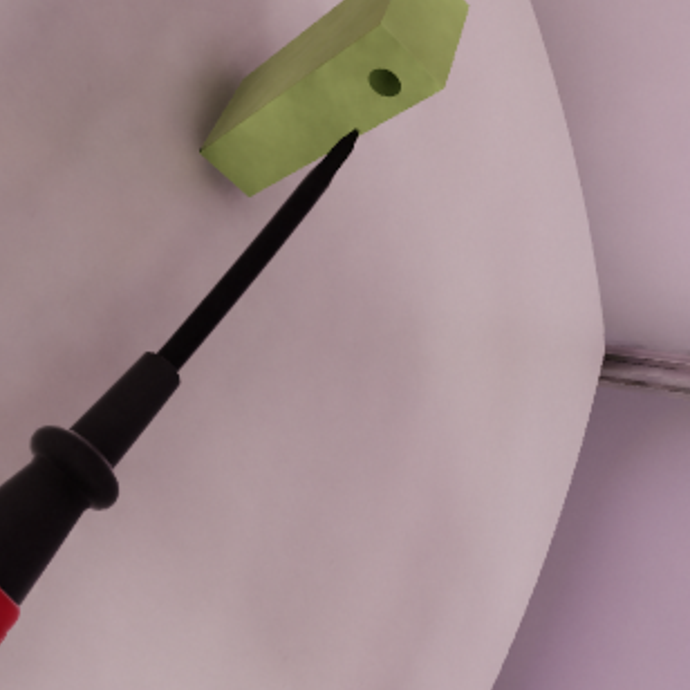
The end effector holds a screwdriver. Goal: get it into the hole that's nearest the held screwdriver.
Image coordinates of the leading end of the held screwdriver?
(356, 131)
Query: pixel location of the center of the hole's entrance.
(384, 82)
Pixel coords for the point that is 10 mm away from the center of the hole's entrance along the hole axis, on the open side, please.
(372, 113)
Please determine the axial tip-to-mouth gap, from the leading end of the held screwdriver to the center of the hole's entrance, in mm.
13 mm
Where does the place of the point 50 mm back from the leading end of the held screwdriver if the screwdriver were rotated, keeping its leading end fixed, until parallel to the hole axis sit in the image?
(261, 328)
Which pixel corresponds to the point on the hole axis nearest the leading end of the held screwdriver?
(368, 121)
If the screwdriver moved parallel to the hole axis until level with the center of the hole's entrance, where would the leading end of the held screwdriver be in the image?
(373, 92)
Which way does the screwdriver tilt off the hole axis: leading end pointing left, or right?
right
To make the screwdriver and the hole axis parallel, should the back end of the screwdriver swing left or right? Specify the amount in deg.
right, 9°
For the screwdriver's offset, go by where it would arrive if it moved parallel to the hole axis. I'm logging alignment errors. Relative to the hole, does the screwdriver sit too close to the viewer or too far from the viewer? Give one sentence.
It sits too far from the viewer.
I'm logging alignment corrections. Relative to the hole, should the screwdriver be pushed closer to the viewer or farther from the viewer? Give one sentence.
It should be pushed closer to the viewer.
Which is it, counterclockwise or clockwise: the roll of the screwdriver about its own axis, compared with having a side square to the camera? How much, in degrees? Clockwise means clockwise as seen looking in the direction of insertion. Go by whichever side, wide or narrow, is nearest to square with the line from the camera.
Hard to tell from this view: somewhere between 10° clockwise and 22° counterclockwise. I'd look again from closer, or from another side.
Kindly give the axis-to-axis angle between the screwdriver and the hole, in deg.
9°
